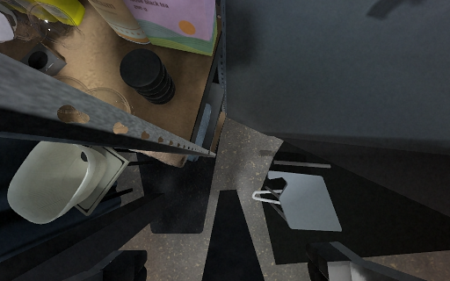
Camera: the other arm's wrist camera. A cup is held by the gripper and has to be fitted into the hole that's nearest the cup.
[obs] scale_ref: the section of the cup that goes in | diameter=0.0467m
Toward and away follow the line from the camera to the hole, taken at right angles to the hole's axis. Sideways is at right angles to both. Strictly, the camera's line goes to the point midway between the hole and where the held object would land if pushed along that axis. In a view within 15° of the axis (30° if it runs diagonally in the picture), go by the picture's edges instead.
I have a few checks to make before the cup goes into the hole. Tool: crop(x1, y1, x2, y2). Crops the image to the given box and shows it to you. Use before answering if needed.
crop(0, 10, 100, 110)
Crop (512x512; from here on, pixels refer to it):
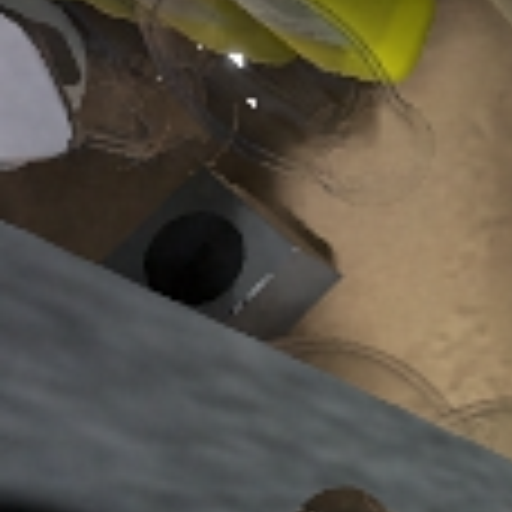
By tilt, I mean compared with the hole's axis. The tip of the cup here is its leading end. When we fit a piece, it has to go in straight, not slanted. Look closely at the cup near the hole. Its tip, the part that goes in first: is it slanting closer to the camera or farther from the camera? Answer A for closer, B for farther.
B
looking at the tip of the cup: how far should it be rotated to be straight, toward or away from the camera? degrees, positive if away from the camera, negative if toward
-4°
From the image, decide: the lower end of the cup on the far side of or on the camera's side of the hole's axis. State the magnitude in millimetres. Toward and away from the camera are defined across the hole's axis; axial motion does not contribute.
Unclear from this view: probably between 17.0 mm to the camera's side and 6.0 mm to the camera's side. A closer look or another angle would help.
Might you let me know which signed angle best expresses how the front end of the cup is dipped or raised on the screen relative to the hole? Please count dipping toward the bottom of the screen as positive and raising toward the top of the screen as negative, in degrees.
+3°
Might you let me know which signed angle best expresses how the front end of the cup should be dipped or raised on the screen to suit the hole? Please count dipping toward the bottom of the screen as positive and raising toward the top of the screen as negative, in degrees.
-3°
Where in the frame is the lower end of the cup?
[113, 123]
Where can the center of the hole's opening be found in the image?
[194, 258]
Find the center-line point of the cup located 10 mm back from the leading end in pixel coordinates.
[82, 103]
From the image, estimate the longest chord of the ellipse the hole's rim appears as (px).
105 px
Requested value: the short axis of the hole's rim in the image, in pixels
90 px
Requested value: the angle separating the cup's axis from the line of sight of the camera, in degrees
55 degrees
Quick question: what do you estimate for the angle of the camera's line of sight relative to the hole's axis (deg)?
56 degrees
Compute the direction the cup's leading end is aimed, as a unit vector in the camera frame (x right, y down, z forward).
[-0.08, 0.12, 0.99]
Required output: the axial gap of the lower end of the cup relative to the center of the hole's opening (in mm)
52.2 mm
